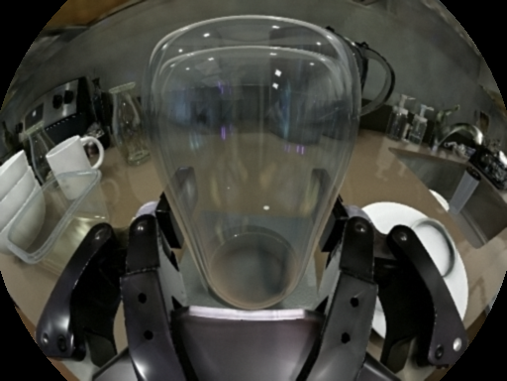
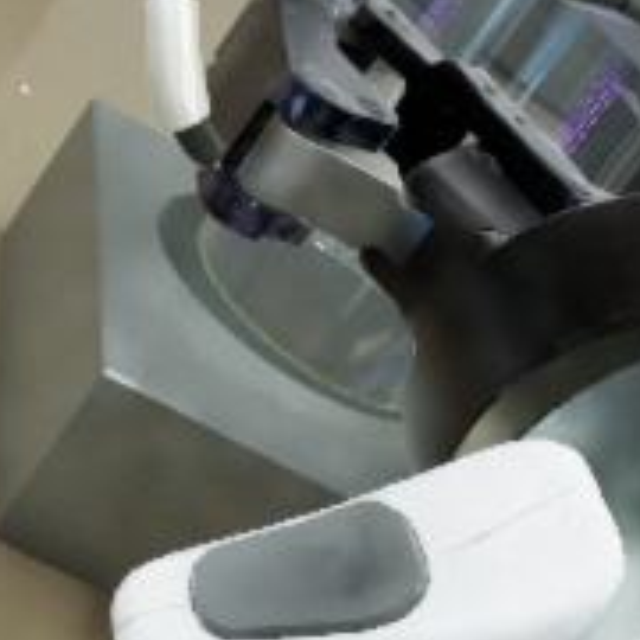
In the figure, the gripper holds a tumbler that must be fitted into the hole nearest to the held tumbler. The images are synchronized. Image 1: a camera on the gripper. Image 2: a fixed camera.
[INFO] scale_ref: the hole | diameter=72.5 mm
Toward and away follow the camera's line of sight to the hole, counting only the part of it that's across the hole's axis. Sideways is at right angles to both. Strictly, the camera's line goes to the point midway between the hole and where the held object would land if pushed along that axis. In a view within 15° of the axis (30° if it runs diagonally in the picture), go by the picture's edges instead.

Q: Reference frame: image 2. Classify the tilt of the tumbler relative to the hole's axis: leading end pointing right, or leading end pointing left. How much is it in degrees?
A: 0°
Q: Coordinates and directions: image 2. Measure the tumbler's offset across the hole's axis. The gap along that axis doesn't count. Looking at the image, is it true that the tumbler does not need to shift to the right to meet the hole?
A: Yes
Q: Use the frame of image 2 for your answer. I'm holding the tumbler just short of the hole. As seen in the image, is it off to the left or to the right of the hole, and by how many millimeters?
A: To the right, 4.9 mm
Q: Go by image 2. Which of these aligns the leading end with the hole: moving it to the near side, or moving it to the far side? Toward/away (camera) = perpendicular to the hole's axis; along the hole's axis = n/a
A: Far side
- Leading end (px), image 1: [252, 266]
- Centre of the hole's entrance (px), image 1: [248, 262]
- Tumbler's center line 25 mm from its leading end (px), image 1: [252, 247]
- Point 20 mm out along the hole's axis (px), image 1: [248, 247]
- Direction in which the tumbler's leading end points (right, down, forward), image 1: [0.00, 0.78, 0.63]
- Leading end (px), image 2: [323, 312]
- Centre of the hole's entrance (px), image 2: [301, 303]
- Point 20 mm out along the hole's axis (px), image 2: [354, 232]
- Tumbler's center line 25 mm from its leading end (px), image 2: [390, 222]
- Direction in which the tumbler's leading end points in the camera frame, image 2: [-0.50, 0.76, 0.41]
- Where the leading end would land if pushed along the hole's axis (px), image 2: [317, 321]
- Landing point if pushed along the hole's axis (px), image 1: [252, 268]
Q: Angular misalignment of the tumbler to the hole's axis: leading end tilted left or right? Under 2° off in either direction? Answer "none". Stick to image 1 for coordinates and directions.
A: none
